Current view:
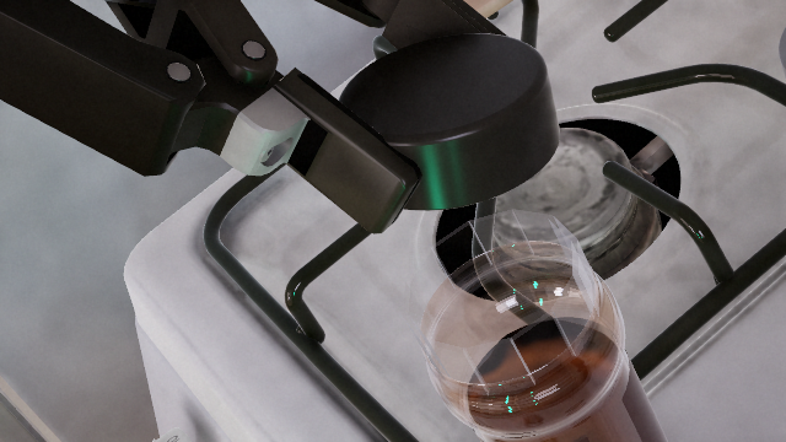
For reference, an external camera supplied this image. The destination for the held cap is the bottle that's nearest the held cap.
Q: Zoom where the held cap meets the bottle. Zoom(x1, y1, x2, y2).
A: zoom(280, 0, 690, 410)
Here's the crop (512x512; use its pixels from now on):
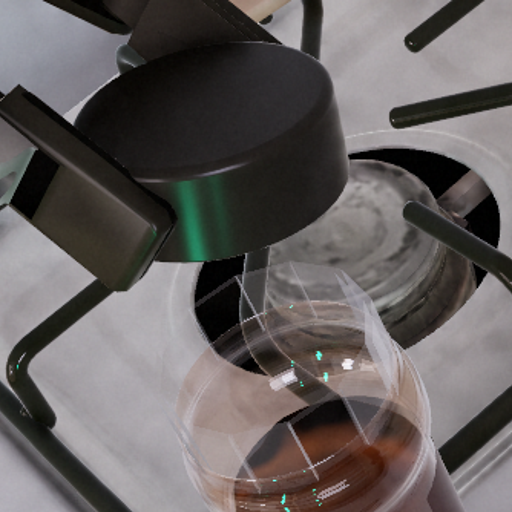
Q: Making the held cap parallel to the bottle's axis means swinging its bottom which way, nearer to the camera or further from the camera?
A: further
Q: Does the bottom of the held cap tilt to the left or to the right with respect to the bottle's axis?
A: left
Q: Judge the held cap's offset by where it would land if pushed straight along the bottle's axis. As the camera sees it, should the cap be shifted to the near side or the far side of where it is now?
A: the near side
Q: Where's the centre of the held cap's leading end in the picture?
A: [219, 188]
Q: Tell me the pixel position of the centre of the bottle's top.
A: [260, 346]
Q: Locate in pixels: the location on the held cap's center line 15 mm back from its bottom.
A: [203, 120]
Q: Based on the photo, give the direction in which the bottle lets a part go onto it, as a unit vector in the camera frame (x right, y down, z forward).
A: [0.40, 0.69, 0.61]
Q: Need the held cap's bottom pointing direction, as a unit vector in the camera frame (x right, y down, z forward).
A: [0.22, 0.81, 0.54]
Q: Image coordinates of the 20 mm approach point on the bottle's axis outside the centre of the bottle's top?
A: [220, 272]
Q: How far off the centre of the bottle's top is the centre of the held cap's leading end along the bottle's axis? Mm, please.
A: 17.9 mm
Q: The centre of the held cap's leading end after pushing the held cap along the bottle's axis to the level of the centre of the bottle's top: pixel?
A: [253, 254]
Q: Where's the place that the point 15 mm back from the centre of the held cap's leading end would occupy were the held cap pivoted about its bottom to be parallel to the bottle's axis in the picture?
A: [189, 130]
